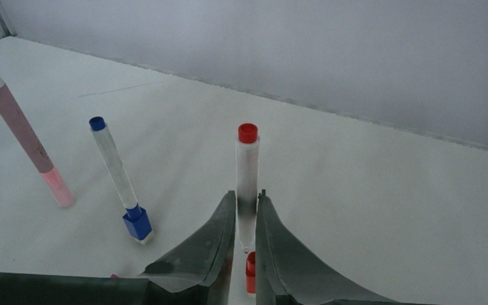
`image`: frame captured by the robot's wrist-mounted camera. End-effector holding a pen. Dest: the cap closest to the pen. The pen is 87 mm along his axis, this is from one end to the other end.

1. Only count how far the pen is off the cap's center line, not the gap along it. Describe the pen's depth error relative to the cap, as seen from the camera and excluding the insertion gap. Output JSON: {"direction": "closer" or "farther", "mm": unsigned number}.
{"direction": "closer", "mm": 2.1}

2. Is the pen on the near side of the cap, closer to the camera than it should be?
Yes

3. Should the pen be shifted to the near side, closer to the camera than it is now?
No

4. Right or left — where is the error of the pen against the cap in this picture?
Left

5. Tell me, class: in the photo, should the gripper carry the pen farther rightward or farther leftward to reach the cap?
It should carry it farther rightward.

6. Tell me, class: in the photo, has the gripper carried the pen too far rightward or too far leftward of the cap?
It has carried it too far leftward.
